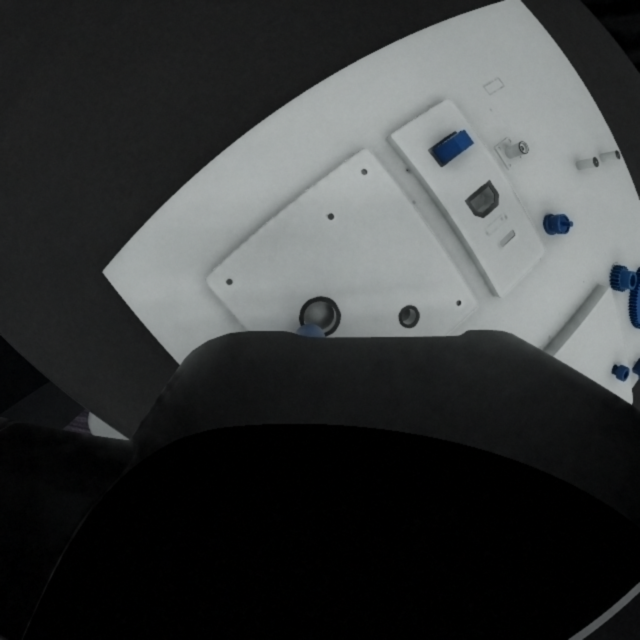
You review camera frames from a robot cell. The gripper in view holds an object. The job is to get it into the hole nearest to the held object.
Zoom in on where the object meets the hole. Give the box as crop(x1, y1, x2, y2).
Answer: crop(260, 300, 370, 410)
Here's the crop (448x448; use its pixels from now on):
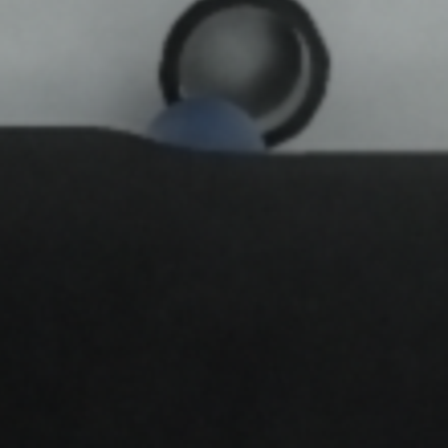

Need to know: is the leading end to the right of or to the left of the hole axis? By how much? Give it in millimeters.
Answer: left, 5.8 mm

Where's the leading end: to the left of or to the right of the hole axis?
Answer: left
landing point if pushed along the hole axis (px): (200, 151)

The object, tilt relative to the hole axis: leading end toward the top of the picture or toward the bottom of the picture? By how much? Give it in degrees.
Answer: Can't tell exactly from this view: somewhere between 30° up and 4° down. A closer look or another angle would help.
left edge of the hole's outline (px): (177, 73)
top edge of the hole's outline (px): (244, 5)
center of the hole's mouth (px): (244, 71)
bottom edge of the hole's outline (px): (244, 137)

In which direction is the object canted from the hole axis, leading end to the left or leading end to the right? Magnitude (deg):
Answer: Can't tell exactly from this view: probably between 10° left and 25° right. A closer look or another angle would help.

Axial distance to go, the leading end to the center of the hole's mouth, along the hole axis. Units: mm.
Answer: Can't tell exactly from nearly end-on: probably 0 to 15 mm. A side view would settle it.
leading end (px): (201, 157)

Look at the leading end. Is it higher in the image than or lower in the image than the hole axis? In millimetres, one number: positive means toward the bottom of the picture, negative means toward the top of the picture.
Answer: 10.4

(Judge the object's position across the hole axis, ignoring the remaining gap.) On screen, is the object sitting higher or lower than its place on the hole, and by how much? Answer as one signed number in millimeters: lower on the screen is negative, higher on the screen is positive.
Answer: -10.4 mm
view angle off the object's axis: 16°
